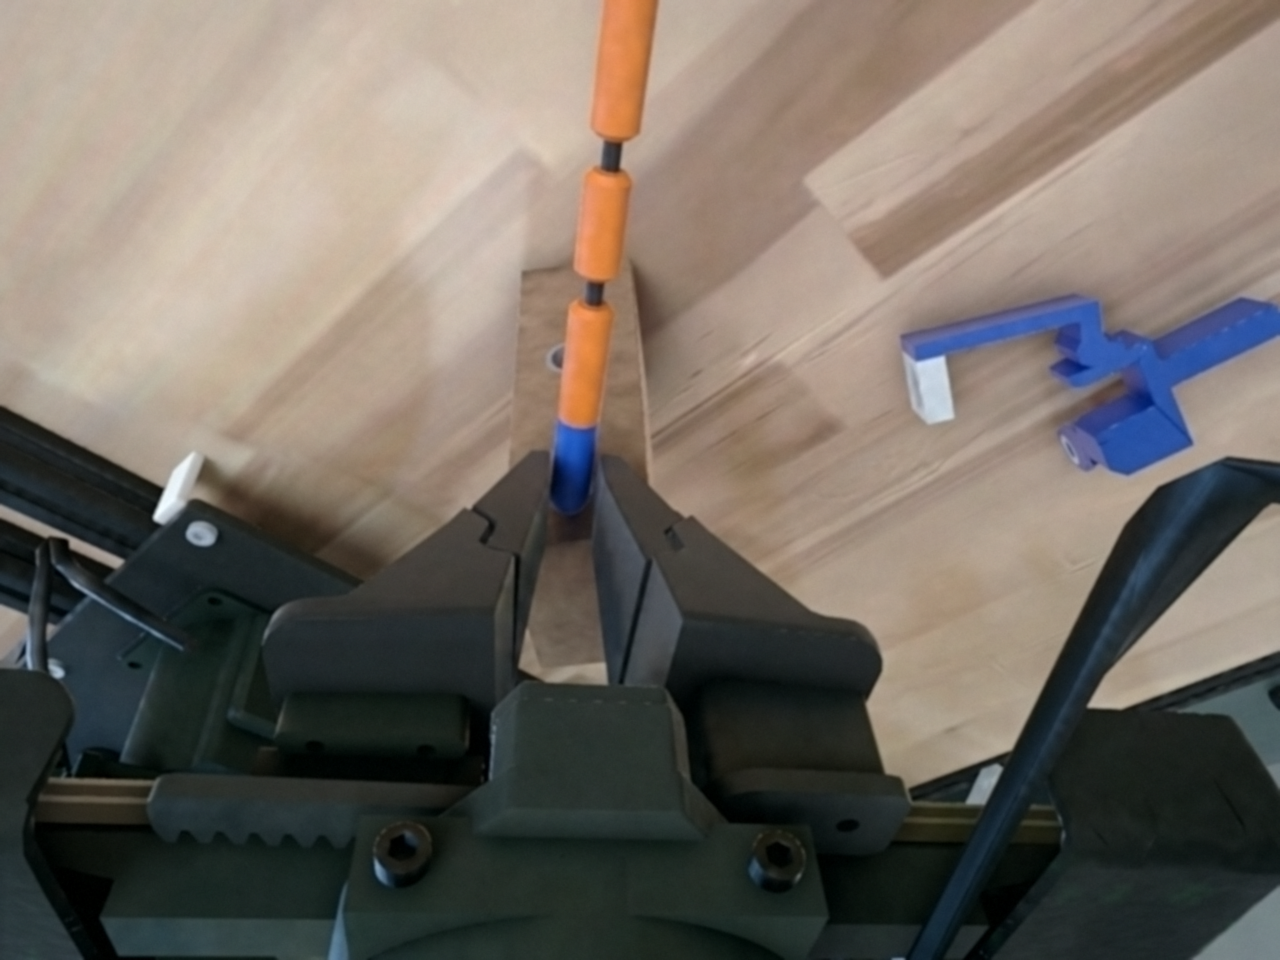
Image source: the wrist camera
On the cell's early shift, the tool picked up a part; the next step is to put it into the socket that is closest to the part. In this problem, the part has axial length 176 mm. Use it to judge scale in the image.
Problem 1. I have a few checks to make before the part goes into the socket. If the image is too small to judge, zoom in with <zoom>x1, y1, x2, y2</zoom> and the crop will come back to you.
<zoom>480, 380, 680, 580</zoom>
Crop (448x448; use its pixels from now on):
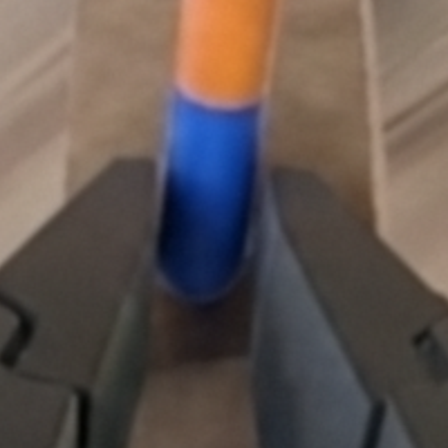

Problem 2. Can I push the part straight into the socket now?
Not yet. Swing the part's rear end 15° to the left and 6° nearer to the camera, pivoting on its leading end. Move the part 1.6 mm to the right and 6.8 mm further from the camera. Then guide it straight in.
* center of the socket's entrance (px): (202, 245)
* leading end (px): (195, 291)
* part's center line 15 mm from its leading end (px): (211, 163)
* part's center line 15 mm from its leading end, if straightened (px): (169, 179)
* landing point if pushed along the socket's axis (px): (197, 299)
